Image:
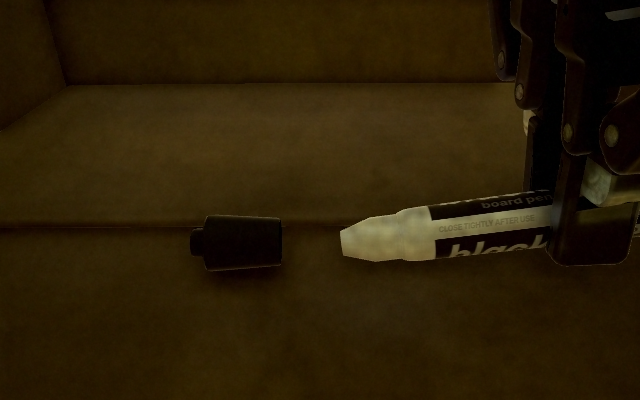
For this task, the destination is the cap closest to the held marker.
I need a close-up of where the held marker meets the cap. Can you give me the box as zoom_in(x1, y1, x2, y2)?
zoom_in(240, 120, 480, 360)
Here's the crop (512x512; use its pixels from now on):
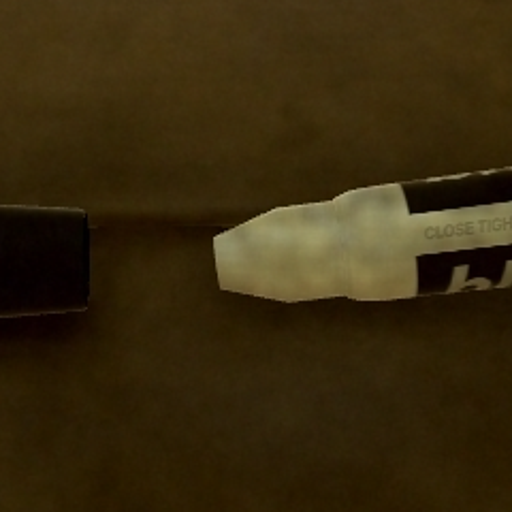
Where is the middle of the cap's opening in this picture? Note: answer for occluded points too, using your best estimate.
[84, 259]
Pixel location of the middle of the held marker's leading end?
[217, 263]
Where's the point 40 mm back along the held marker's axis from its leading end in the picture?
[483, 229]
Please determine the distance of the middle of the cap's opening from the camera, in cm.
14.4 cm
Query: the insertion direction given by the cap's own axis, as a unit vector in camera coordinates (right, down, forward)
[-1.00, 0.01, -0.02]
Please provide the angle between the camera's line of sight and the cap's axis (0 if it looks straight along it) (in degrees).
86°
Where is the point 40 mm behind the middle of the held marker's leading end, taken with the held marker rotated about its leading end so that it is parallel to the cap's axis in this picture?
[476, 259]
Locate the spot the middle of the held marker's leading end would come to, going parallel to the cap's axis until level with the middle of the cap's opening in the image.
[85, 265]
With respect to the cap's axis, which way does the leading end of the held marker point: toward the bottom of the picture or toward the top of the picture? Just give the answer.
Down
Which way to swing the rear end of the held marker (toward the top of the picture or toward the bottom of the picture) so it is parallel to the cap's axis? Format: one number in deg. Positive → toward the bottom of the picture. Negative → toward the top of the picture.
+6
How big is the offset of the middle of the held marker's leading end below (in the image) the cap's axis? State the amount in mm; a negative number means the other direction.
+0.8
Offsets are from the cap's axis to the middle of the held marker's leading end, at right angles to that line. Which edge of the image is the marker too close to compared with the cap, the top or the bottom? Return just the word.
bottom
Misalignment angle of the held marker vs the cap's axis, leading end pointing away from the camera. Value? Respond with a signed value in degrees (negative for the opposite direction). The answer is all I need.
+7
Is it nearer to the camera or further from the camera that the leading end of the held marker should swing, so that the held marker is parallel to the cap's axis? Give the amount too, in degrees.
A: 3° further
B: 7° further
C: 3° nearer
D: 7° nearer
D
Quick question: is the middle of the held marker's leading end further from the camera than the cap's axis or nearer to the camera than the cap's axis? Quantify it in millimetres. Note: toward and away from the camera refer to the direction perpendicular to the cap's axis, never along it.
Can't tell exactly from this view: probably between 3.0 mm nearer and 15.0 mm further. A closer look or another angle would help.
